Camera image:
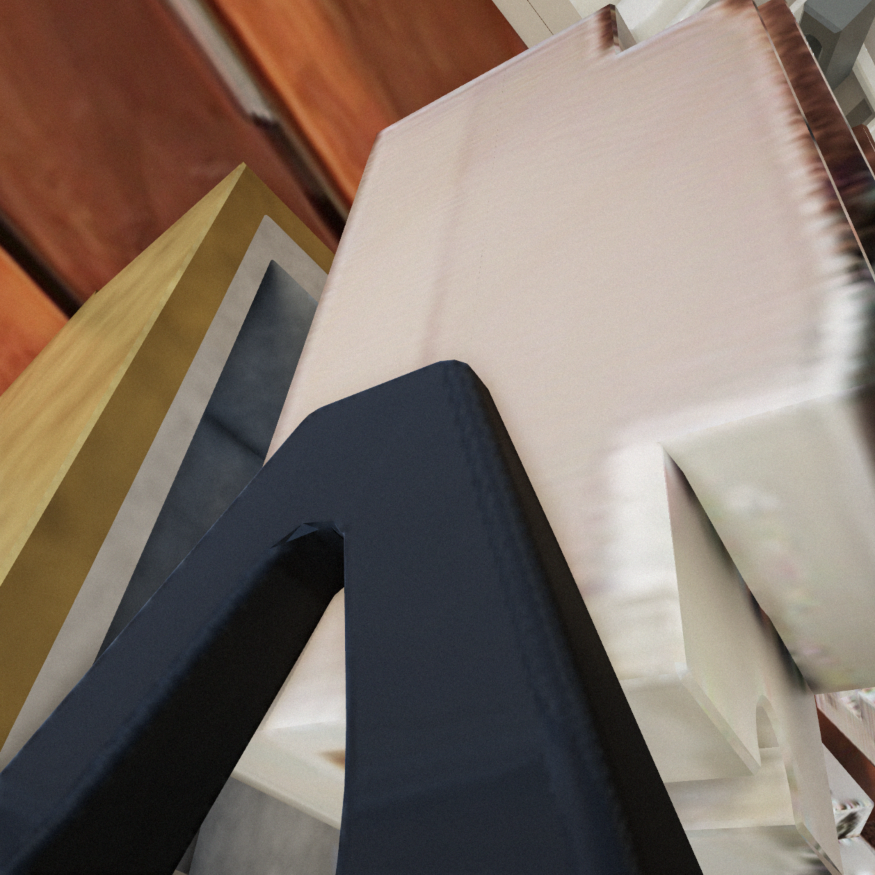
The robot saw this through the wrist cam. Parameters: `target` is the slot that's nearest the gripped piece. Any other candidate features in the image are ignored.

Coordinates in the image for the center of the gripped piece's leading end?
[411, 445]
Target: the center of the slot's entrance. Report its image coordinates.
[309, 531]
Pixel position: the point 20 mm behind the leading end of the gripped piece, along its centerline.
[577, 388]
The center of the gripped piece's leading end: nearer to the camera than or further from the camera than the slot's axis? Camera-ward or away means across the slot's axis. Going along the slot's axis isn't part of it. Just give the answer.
nearer
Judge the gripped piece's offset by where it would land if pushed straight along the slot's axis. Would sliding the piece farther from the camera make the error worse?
No
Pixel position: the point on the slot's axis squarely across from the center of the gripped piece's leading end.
[430, 466]
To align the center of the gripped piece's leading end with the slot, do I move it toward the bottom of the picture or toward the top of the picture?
down
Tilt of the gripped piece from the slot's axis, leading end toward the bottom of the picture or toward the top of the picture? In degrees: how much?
9° up
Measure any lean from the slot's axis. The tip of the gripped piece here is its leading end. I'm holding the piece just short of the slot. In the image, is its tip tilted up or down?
Up
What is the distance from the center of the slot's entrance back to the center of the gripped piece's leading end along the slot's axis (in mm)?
19
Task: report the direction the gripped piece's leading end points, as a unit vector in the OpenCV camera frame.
[-0.83, 0.29, 0.47]
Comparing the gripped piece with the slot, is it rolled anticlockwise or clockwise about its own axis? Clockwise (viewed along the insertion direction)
anticlockwise
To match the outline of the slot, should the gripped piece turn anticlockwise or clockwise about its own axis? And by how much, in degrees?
3° clockwise
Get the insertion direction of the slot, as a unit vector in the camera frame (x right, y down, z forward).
[-0.77, 0.43, 0.46]
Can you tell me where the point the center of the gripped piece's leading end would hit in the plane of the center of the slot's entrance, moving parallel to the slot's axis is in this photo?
[291, 512]
